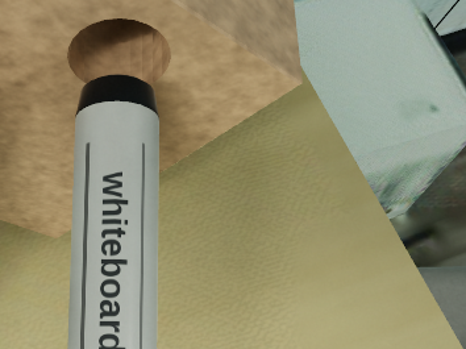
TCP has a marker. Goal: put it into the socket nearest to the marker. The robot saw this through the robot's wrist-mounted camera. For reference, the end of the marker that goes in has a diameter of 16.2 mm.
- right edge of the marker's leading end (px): [155, 91]
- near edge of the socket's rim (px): [119, 18]
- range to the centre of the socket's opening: 14.0 cm
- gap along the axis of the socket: 9 mm
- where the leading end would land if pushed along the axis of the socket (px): [118, 51]
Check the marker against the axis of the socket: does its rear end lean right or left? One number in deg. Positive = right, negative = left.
-1
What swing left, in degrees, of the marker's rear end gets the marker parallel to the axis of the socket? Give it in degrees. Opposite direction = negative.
-1
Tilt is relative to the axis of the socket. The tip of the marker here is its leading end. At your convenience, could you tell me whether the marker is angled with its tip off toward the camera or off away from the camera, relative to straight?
Toward
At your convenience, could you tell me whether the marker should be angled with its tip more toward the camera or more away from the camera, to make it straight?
Away
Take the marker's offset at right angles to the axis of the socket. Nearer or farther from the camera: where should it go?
farther
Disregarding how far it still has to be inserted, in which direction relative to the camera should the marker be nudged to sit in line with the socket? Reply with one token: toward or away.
away
